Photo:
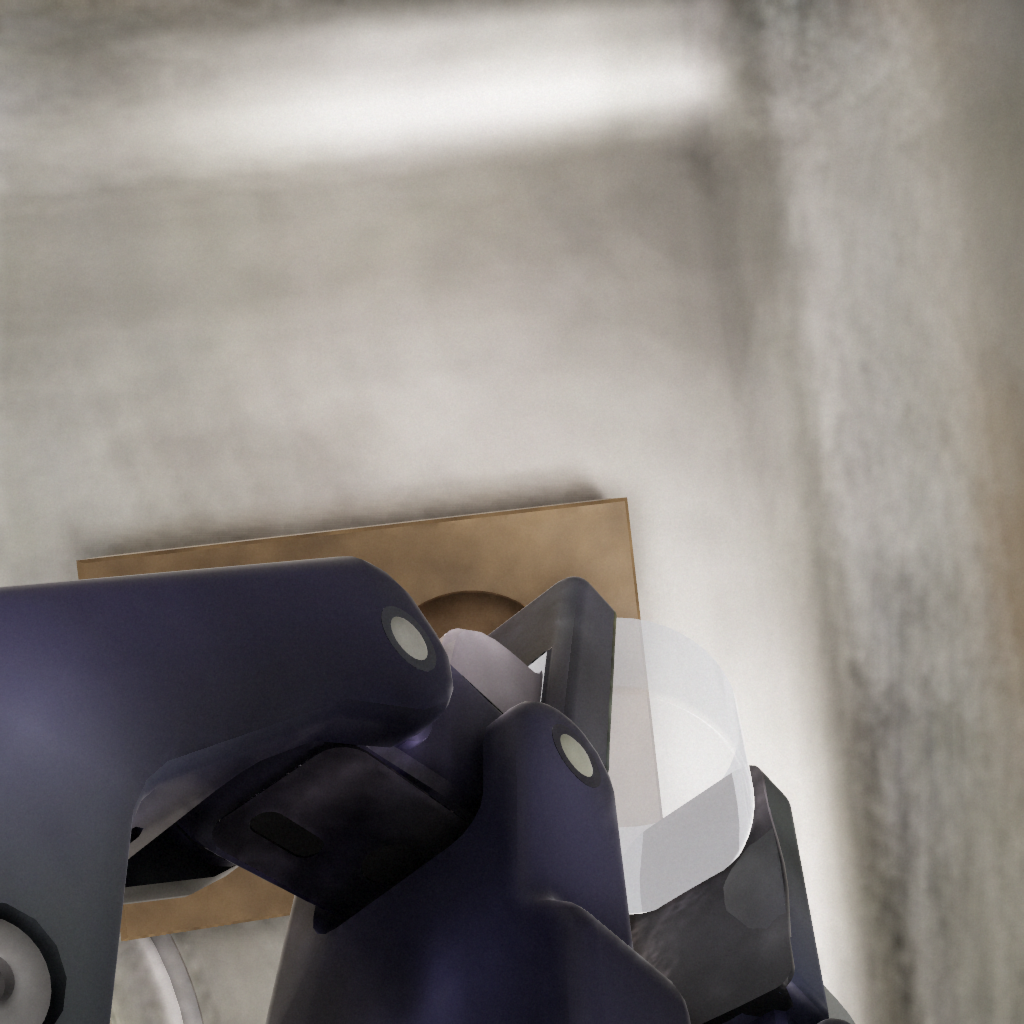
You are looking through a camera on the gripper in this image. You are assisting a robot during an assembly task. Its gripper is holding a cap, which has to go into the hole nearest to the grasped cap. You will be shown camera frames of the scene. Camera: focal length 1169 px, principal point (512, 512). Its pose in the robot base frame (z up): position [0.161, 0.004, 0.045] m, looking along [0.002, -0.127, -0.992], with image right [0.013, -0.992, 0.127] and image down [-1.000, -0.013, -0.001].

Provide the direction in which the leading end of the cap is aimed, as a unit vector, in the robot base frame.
[0.34, -0.20, -0.92]

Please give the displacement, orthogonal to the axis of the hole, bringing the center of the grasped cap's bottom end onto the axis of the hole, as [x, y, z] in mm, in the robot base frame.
[-0.8, 15.5, 0.0]

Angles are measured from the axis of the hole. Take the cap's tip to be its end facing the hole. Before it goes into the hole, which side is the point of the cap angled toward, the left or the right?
It's angled toward the right.

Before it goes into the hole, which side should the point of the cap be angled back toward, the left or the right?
It should be angled back toward the left.

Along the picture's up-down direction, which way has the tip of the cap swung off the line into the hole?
Upward

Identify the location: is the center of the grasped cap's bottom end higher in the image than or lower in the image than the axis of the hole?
Higher

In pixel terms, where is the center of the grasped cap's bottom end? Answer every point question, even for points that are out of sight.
(619, 725)

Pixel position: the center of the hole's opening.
(471, 693)

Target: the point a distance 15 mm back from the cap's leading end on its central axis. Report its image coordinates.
(618, 794)

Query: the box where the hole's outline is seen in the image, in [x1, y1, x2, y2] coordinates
[367, 590, 572, 796]

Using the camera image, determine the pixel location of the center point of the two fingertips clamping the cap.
(614, 735)

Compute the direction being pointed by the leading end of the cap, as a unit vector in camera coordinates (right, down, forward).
[0.09, -0.34, 0.94]

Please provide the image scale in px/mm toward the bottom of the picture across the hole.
6.7

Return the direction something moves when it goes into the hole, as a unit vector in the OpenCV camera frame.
[-0.13, 0.00, 0.99]

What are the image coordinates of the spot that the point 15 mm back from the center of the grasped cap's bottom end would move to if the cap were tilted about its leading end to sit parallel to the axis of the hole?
(648, 750)

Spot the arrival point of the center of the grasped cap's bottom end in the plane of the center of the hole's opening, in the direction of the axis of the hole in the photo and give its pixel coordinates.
(572, 687)
